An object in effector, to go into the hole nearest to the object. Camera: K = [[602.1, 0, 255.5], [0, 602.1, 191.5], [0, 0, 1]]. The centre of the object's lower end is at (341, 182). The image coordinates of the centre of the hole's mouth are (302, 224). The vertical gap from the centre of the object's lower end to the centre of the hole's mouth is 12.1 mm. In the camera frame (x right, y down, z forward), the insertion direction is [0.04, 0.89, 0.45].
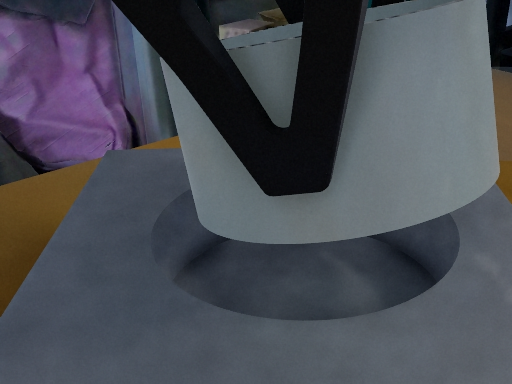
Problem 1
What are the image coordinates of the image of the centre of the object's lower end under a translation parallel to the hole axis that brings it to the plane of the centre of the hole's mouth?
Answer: (340, 219)
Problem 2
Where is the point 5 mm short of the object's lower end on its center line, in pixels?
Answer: (339, 166)
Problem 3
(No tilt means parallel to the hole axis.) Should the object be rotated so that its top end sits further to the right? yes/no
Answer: yes
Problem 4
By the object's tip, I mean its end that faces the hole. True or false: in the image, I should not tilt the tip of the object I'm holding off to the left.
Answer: False
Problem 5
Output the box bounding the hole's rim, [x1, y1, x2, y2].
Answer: [151, 162, 459, 320]
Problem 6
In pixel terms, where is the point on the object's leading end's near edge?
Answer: (342, 240)
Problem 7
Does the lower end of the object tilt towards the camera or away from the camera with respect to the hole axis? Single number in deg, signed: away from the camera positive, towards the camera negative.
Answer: -9
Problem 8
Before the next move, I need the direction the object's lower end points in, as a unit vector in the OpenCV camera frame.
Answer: [0.20, 0.94, 0.29]
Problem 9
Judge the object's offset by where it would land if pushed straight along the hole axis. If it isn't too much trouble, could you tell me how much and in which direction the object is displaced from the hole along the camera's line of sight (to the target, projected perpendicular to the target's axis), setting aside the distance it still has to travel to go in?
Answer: 3.2 mm away from the camera
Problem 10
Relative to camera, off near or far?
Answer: Far
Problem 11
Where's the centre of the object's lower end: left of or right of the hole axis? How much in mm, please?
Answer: right, 11.4 mm
